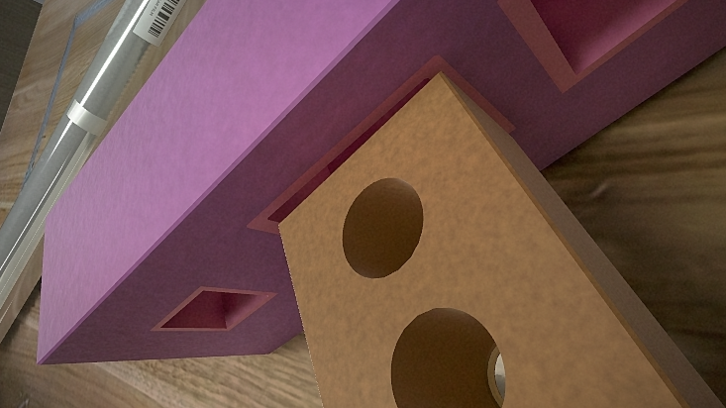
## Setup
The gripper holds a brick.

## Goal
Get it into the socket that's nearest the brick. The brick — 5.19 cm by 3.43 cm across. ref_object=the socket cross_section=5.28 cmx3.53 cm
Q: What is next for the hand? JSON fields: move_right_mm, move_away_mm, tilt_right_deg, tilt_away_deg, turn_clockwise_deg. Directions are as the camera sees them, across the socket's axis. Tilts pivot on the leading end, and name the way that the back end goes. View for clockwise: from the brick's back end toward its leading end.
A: {"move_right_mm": -2.6, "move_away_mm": 3.1, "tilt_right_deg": -1, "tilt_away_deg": 6, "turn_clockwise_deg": 0}
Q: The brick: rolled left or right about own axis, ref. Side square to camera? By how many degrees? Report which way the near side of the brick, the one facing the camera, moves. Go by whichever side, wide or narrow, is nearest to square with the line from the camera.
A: left, 23°
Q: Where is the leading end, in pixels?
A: (396, 180)
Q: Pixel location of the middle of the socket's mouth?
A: (383, 176)
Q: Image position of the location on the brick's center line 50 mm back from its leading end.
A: (497, 382)
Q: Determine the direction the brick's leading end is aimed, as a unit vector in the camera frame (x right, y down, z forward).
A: [-0.31, -0.73, 0.61]
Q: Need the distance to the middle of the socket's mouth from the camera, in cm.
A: 11.3 cm
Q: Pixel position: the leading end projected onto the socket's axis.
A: (390, 190)
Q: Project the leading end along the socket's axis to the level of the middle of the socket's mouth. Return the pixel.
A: (389, 166)
